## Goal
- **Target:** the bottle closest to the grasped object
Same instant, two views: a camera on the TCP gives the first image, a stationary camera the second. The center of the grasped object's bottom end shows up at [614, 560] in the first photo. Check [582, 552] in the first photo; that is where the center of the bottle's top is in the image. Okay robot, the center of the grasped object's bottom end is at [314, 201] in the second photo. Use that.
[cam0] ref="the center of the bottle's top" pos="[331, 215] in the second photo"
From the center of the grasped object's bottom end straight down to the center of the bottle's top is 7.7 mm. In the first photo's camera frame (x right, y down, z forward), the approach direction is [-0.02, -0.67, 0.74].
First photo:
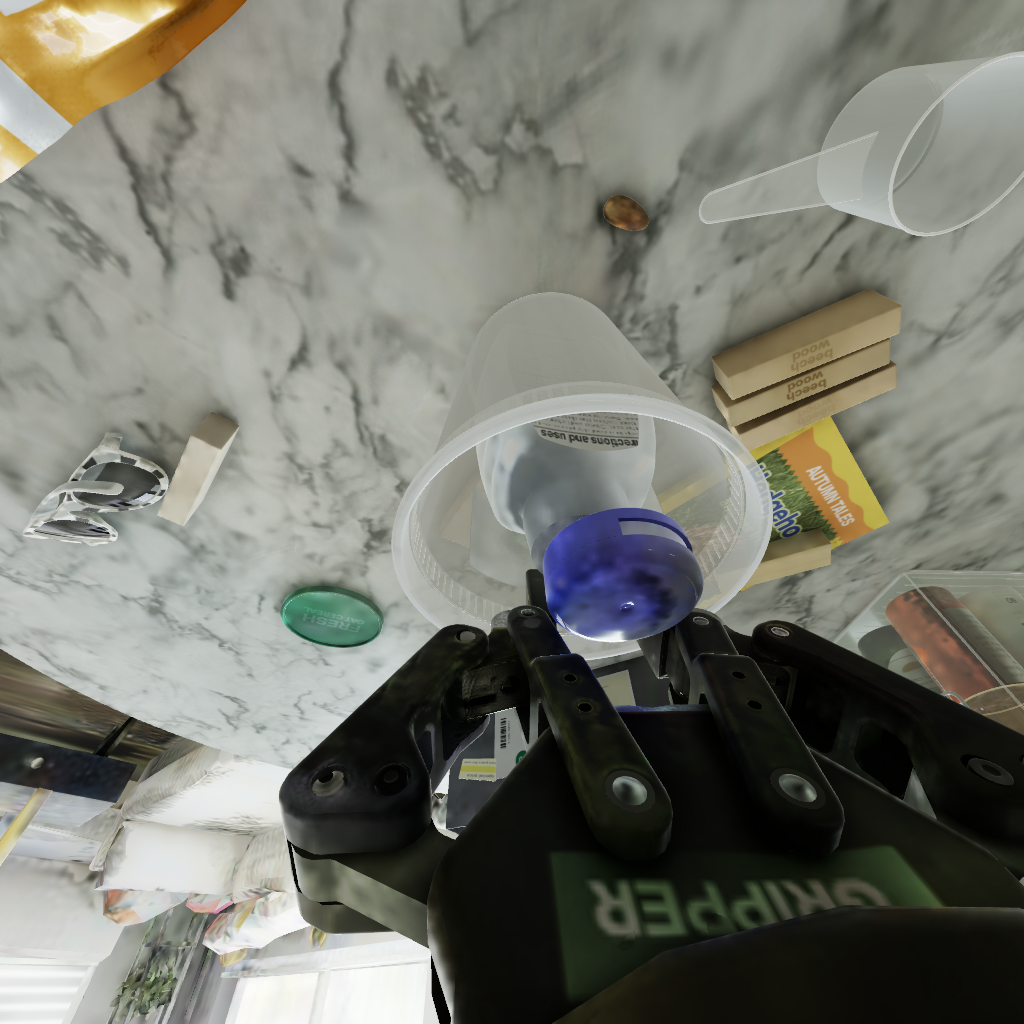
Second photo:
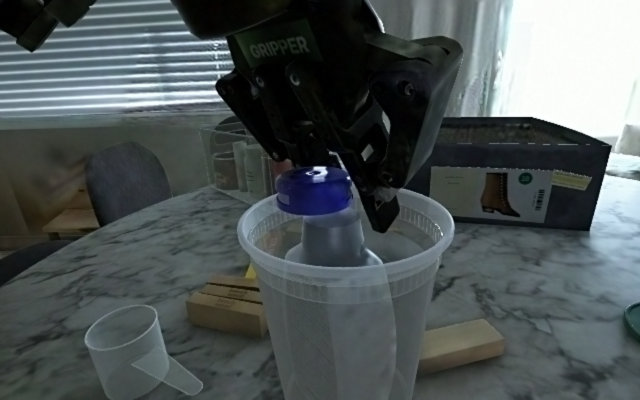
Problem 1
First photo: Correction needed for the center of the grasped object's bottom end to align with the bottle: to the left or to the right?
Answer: Left

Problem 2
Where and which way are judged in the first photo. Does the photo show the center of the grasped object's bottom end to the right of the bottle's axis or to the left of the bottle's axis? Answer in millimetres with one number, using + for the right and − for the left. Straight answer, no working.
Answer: 9
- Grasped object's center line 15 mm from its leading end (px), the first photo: [626, 605]
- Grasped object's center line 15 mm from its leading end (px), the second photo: [313, 174]
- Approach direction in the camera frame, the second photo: [0.04, 0.94, 0.35]

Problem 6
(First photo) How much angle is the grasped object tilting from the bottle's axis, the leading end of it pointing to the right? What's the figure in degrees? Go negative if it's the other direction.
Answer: 0
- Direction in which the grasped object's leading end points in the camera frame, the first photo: [-0.03, -0.68, 0.73]

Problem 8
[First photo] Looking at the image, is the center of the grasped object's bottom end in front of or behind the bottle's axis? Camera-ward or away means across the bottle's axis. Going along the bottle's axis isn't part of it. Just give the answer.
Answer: In front

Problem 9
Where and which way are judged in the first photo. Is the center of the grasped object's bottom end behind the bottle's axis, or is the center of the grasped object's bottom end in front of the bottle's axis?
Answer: In front
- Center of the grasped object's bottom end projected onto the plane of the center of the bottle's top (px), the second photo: [315, 214]
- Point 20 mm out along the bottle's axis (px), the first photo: [592, 607]
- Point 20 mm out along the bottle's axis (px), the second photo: [330, 179]

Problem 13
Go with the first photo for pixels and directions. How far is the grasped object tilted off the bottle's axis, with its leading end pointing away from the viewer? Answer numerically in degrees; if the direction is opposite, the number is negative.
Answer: -1
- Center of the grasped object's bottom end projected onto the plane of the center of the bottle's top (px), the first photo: [609, 540]

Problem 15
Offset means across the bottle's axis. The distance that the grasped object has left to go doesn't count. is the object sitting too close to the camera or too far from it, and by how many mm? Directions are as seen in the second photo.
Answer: too far from the camera, 2 mm

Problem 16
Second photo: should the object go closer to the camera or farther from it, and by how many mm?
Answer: closer to the camera, 2 mm
